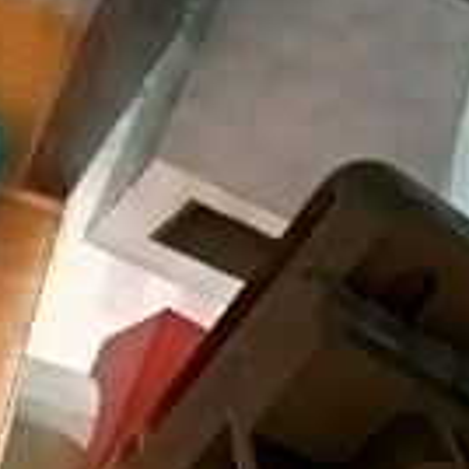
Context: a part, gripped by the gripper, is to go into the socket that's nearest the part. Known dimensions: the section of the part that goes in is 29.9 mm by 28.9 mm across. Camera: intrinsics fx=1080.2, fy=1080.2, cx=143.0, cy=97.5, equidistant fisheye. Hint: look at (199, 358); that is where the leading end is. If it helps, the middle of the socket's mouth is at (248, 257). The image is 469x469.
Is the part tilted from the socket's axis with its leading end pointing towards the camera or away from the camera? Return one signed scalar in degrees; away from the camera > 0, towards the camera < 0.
9.4
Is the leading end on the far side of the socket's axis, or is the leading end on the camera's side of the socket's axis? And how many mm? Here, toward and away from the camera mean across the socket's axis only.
Can't tell exactly from this view: somewhere between 2.0 mm to the camera's side and 8.0 mm to the far side. A closer look or another angle would help.
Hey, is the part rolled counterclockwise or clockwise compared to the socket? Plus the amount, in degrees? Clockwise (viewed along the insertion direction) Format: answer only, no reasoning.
8.8° clockwise
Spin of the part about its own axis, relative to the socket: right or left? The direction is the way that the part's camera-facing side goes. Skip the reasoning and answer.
Right
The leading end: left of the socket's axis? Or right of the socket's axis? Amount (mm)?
1.8 mm left
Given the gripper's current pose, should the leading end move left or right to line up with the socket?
Right
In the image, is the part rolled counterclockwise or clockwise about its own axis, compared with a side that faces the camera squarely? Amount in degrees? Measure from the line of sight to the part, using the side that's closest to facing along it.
22.0° clockwise
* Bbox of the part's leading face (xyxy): [103, 304, 303, 403]
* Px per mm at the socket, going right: 5.1
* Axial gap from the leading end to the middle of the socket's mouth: 22.3 mm
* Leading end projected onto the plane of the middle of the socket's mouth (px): (240, 254)
